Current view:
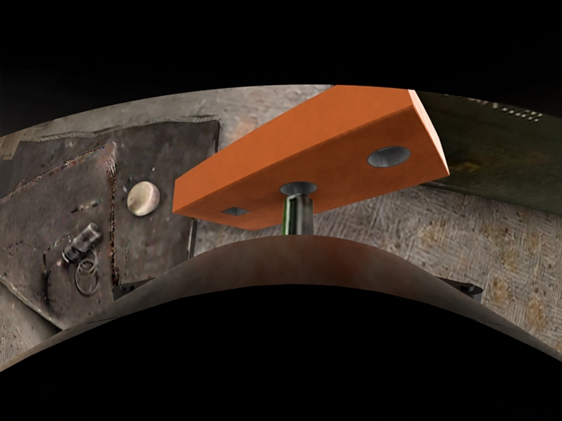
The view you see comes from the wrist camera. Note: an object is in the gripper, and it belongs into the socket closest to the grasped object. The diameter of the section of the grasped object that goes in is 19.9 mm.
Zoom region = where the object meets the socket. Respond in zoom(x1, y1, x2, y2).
zoom(260, 150, 360, 250)
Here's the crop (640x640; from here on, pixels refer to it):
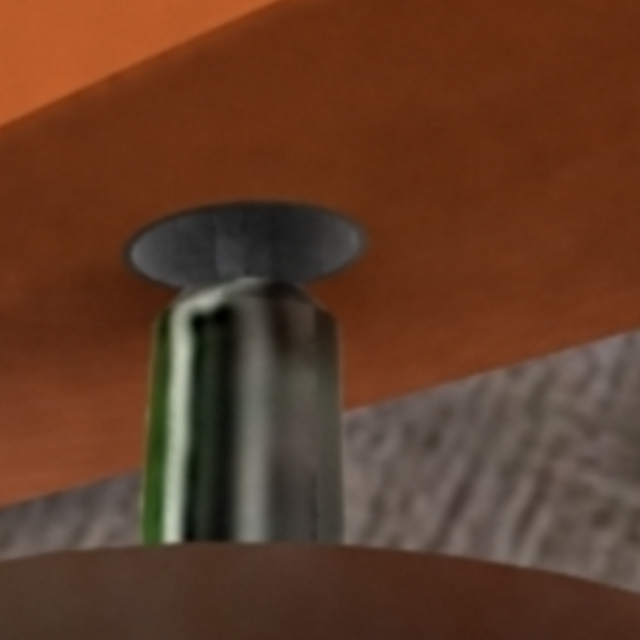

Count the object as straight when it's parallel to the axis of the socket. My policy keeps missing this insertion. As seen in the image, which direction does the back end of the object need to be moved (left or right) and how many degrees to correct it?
Right, 4 degrees

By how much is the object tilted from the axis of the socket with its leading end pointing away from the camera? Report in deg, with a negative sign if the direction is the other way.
-2

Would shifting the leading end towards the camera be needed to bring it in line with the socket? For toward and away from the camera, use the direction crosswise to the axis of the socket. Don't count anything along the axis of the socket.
yes

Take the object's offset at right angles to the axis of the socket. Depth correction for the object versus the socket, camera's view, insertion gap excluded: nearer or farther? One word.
nearer
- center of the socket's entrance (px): [245, 250]
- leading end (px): [246, 299]
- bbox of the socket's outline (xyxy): [132, 204, 358, 291]
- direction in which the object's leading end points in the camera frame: [0.03, -0.96, 0.27]

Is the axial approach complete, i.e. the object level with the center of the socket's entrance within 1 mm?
no
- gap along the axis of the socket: 3.9 mm
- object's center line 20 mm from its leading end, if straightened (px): [257, 483]
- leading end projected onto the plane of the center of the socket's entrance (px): [243, 265]
